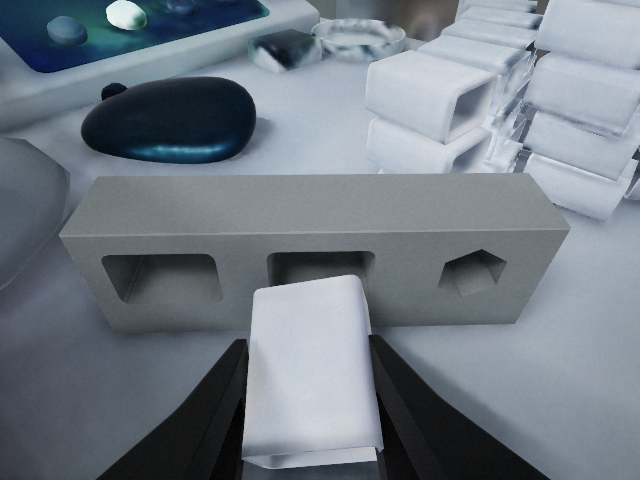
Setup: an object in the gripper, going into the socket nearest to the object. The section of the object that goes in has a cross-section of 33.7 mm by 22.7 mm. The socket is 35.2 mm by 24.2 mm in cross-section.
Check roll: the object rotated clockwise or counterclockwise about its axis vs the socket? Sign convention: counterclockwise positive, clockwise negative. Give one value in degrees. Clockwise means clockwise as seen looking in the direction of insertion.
14

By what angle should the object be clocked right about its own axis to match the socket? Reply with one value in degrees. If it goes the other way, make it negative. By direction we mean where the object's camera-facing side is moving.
14

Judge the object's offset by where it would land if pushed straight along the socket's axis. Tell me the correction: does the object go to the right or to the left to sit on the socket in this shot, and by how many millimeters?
To the right, 3 millimeters

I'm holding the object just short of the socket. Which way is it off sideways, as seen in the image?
Left.

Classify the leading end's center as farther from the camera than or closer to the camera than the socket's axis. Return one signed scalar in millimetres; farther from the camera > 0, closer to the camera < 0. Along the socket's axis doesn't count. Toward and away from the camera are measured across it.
0

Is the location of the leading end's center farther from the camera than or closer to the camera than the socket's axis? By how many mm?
0 mm

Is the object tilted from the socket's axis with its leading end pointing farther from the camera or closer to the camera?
Closer

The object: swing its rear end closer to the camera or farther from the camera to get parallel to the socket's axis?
Closer

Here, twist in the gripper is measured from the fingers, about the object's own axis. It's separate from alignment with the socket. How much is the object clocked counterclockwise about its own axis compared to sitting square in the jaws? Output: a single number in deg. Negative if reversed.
14

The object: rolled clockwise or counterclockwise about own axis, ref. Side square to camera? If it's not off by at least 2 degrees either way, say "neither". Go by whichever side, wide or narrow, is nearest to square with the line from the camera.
Counterclockwise

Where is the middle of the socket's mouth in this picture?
(320, 277)

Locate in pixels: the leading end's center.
(312, 297)

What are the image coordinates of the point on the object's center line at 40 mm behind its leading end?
(317, 433)

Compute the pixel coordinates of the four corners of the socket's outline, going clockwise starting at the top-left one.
(265, 252), (377, 250), (369, 299), (270, 301)

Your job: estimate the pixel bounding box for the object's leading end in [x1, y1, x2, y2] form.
[251, 271, 368, 319]

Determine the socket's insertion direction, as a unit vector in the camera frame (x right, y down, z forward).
[-0.04, -0.67, 0.74]

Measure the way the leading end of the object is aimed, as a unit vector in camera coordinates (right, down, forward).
[-0.04, -0.80, 0.60]

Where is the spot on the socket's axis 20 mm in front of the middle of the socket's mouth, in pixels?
(323, 327)

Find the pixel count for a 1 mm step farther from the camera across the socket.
2.0

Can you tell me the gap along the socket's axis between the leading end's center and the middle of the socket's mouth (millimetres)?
8 mm

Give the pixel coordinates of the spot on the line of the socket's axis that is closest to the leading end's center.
(322, 296)

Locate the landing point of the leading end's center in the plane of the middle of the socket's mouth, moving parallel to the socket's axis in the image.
(311, 278)
